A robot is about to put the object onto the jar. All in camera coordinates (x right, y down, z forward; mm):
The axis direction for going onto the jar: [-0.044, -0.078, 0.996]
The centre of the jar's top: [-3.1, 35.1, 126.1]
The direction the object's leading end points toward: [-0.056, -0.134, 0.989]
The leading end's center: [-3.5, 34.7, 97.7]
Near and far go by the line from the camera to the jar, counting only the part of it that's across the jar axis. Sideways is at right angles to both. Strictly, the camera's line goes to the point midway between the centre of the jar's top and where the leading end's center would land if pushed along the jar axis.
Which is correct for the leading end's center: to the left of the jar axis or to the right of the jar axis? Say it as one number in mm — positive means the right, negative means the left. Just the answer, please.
-2
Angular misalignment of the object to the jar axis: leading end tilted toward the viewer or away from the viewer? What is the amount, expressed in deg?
toward, 3°
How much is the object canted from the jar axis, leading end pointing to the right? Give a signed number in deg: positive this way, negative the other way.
-1
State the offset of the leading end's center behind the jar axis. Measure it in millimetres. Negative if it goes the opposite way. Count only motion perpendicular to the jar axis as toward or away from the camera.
-3
